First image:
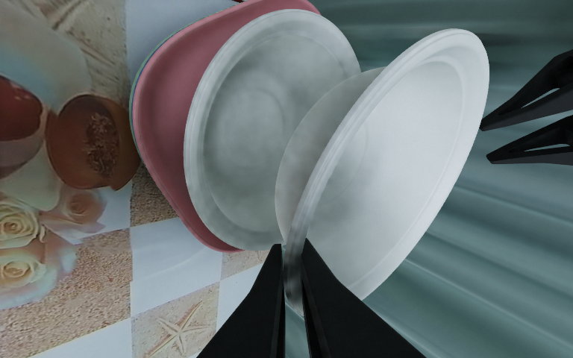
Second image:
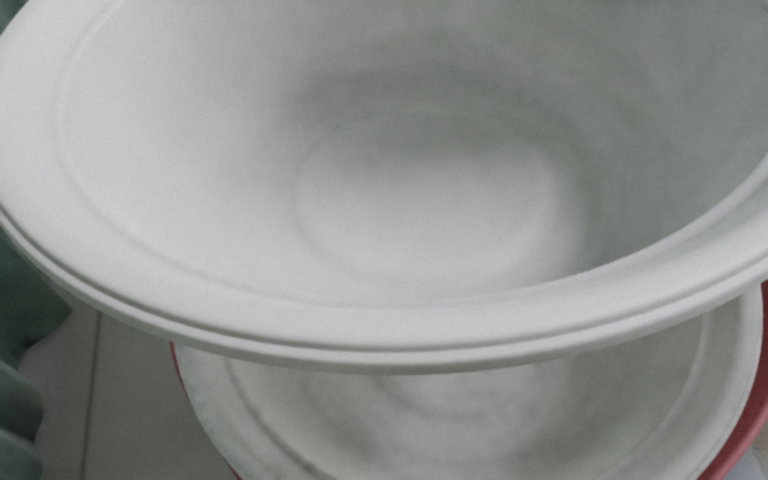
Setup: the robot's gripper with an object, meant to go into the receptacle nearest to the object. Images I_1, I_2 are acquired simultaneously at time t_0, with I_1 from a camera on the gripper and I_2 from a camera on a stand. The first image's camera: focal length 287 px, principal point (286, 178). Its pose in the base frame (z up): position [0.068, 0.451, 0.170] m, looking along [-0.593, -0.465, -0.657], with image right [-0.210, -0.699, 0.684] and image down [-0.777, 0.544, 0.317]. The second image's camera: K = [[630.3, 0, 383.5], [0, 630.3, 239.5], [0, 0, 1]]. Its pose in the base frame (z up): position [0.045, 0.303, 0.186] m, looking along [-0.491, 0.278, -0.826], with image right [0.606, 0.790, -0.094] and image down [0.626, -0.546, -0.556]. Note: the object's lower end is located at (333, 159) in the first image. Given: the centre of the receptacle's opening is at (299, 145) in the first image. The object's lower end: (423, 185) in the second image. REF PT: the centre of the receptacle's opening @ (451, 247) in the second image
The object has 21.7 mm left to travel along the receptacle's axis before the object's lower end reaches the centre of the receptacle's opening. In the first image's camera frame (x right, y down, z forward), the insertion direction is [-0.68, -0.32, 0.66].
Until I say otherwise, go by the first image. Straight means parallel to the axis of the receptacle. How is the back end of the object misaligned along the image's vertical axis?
Tilted down

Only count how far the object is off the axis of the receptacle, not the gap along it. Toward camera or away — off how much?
6 mm away from the camera.

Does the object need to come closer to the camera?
Yes.

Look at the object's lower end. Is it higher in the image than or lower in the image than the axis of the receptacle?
Lower
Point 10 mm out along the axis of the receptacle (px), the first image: (312, 149)
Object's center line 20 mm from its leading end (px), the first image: (362, 175)
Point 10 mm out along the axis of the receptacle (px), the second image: (451, 223)
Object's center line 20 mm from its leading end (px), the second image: (418, 109)
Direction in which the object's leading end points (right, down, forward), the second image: [0.09, 0.67, 0.74]
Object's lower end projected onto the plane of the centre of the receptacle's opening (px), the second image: (427, 242)
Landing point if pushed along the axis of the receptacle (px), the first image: (304, 149)

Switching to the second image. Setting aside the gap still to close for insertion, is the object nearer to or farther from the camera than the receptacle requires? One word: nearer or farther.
farther
